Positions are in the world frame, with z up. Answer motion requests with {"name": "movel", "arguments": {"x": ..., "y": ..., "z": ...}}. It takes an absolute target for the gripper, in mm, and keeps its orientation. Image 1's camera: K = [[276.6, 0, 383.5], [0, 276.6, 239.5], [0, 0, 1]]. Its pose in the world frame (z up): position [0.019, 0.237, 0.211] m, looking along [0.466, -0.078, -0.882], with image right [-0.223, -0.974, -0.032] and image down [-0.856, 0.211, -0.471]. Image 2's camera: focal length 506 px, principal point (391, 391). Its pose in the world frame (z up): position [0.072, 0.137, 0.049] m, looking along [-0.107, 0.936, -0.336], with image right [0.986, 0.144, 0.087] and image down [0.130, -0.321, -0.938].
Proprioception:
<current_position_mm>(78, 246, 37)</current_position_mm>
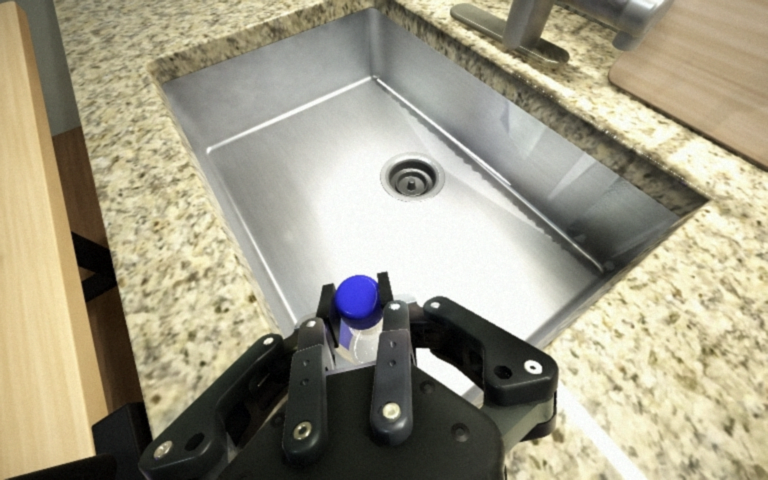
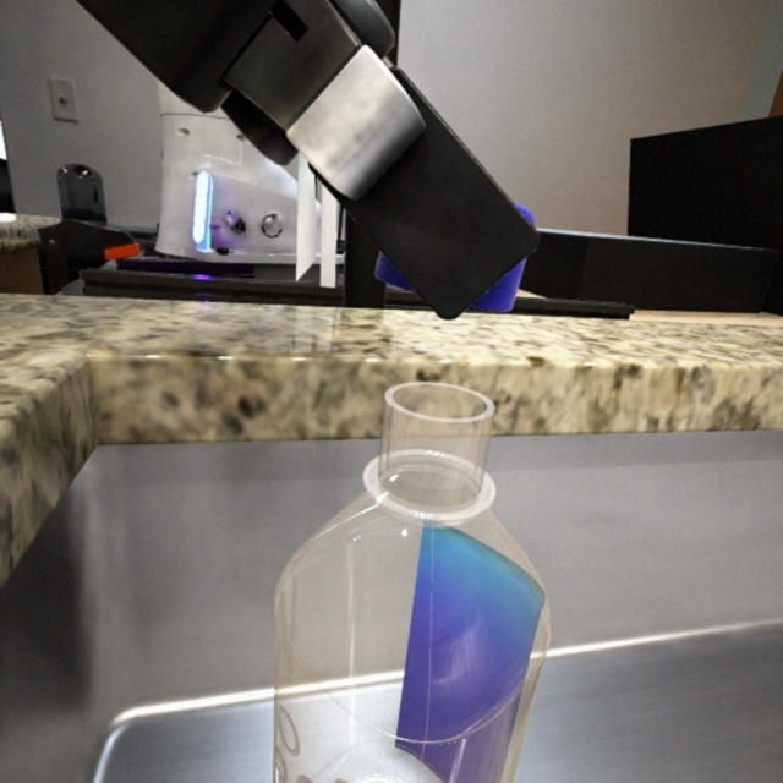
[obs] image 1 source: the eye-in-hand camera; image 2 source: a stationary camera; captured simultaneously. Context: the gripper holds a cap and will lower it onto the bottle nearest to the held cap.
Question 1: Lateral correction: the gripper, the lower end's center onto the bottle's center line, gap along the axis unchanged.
{"name": "movel", "arguments": {"x": 80, "y": 246, "z": 37}}
